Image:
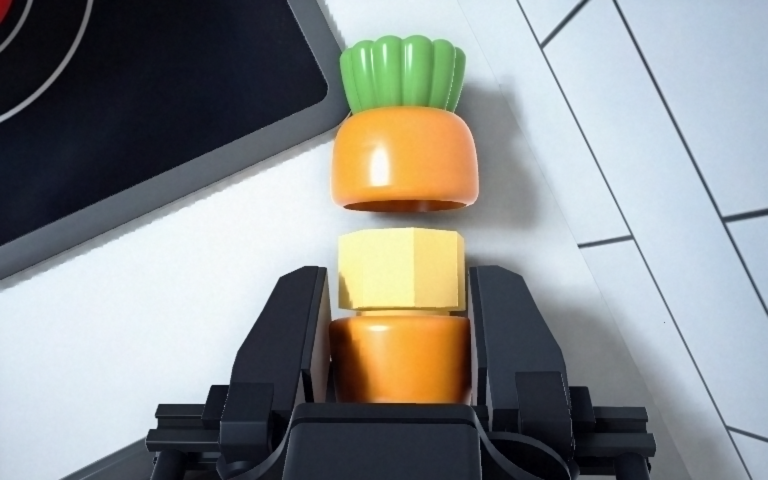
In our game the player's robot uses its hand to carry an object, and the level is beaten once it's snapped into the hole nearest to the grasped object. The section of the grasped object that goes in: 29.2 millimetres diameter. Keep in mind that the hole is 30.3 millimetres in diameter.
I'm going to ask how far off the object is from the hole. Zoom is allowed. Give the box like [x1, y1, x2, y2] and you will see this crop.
[210, 130, 550, 470]
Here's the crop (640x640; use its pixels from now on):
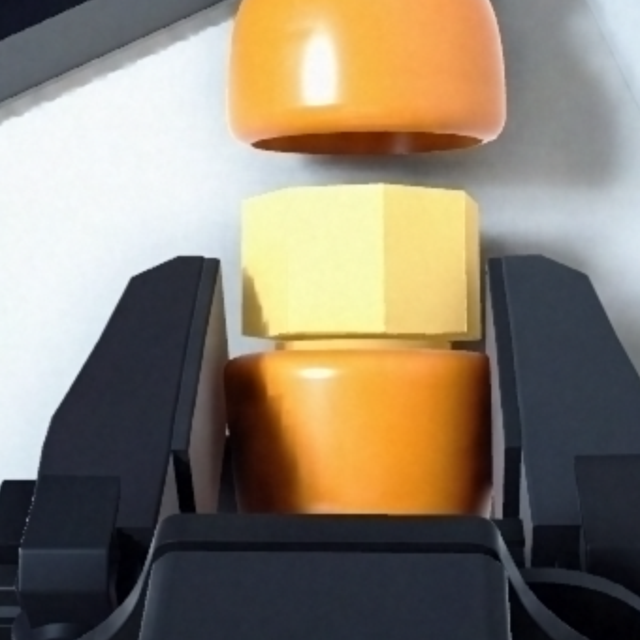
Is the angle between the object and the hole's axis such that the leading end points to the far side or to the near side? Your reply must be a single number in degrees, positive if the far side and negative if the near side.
5
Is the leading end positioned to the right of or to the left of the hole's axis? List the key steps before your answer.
Leading end at (361, 202), hole at (366, 143)
Gap along the axis ≈ 7.8 mm
Pushed straight in, it lands at (360, 143)
Its miss has a component of 5.3 px left
Scale that way ≈ 7.57 px/mm
Offset = 5.3 / 7.57 = 0.7 mm
Final answer: left
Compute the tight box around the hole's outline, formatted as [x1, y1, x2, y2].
[250, 130, 482, 154]
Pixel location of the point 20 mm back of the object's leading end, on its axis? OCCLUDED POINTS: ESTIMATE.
(362, 354)
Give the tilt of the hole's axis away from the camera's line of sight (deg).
84
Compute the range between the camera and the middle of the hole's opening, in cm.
18.4 cm
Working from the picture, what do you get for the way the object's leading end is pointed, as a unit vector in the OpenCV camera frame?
[0.00, -0.99, 0.14]
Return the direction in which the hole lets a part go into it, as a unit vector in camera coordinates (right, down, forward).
[-0.01, -1.00, 0.05]
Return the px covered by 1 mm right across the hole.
7.6
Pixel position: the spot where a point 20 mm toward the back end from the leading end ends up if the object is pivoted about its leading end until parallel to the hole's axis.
(363, 354)
